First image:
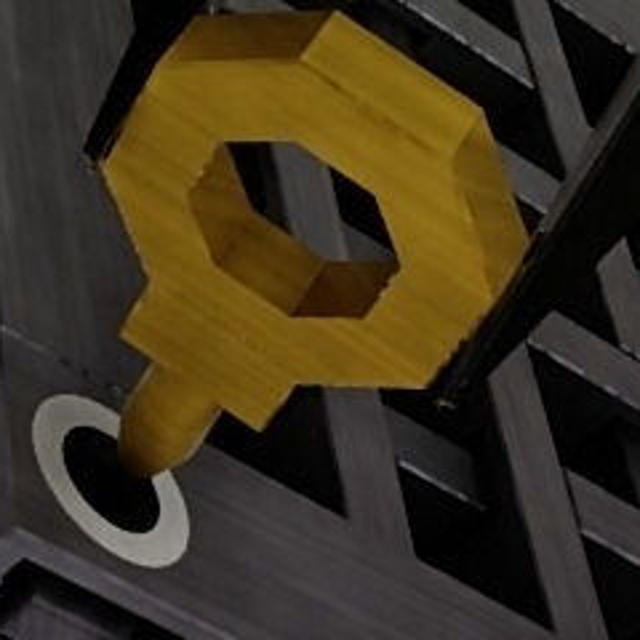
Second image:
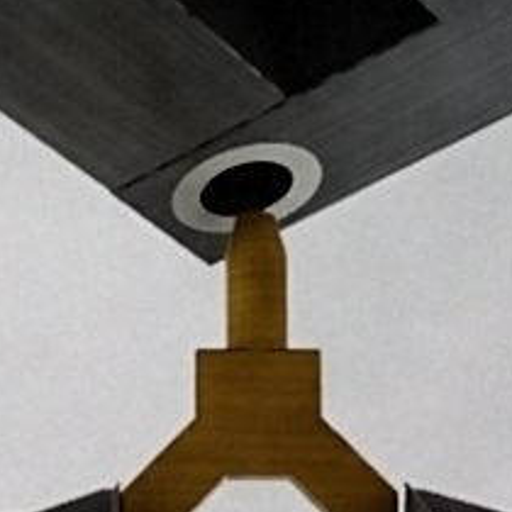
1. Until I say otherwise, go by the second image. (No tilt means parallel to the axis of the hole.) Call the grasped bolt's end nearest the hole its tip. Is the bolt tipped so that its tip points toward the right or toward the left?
Its tip points toward the right.

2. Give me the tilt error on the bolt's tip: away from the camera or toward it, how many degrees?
Toward the camera, 19°

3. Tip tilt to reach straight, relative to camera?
19° away from the camera.

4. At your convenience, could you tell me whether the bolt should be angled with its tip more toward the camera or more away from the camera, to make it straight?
Away
